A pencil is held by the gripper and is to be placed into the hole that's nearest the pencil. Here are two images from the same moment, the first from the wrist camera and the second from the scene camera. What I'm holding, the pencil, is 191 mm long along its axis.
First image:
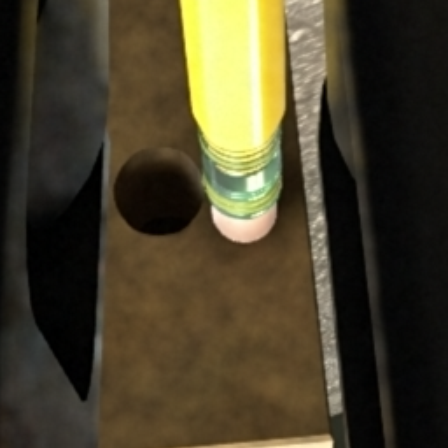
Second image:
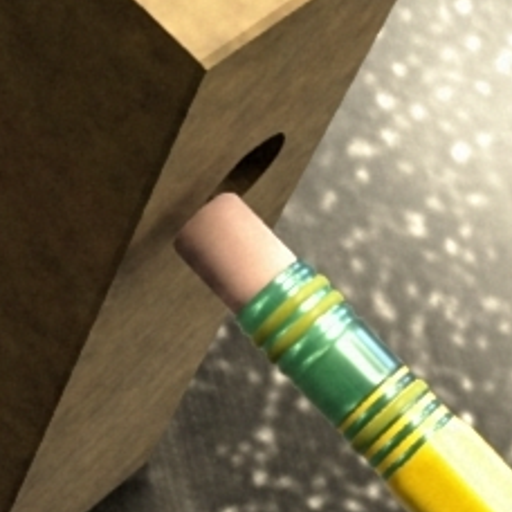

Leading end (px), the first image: (244, 214)
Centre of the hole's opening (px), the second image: (244, 176)
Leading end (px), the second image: (199, 216)
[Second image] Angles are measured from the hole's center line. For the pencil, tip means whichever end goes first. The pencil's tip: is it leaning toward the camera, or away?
toward
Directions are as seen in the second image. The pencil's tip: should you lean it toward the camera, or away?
away
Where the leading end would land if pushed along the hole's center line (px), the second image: (185, 202)
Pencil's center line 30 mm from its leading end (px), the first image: (237, 82)
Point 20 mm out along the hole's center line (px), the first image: (148, 123)
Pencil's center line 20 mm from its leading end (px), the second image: (384, 412)
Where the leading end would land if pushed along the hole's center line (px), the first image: (244, 218)
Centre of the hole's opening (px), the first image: (159, 190)
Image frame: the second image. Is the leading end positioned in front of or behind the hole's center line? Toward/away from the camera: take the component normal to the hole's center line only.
In front
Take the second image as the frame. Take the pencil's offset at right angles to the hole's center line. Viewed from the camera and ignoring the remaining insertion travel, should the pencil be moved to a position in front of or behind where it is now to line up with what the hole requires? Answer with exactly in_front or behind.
behind
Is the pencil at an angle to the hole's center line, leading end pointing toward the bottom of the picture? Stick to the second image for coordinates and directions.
No
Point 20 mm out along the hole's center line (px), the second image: (427, 353)
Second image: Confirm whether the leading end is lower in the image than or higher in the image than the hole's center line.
Lower
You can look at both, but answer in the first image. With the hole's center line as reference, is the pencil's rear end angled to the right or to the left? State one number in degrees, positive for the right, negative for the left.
-0.3
